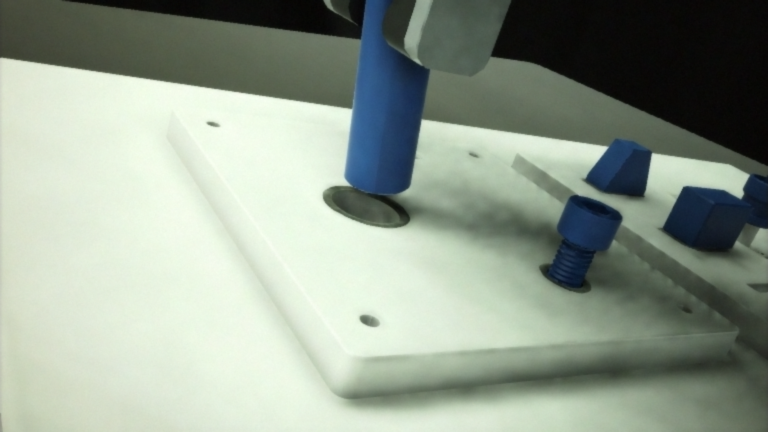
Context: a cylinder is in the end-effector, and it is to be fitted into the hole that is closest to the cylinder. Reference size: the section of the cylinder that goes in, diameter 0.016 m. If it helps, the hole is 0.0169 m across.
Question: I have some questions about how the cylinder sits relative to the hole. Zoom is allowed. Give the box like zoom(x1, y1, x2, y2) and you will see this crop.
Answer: zoom(300, 10, 530, 240)
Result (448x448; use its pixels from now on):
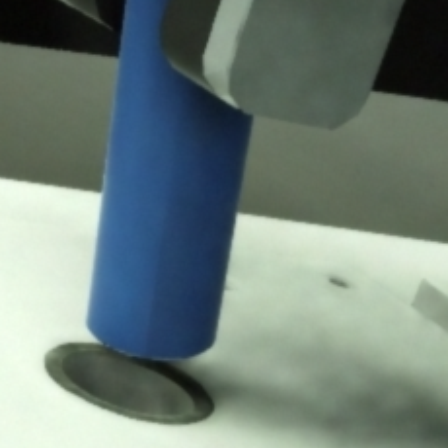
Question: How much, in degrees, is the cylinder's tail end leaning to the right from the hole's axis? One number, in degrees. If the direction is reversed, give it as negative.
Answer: -9.0
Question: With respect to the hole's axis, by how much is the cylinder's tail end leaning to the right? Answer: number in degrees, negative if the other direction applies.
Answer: -9.0
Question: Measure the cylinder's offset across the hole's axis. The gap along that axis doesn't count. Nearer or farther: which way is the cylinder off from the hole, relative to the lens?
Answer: Farther
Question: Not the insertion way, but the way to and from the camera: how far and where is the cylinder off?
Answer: 3.5 mm too far from the camera
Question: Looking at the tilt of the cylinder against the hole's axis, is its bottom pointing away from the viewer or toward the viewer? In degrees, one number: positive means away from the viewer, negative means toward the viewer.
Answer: 5.7
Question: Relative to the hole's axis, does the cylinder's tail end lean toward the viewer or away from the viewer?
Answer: Toward
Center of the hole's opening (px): (129, 382)
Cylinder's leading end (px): (150, 332)
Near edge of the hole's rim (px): (120, 407)
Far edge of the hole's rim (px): (137, 358)
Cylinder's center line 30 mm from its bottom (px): (184, 92)
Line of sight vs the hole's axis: 68.7°
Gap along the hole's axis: 5.7 mm
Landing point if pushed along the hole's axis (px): (137, 373)
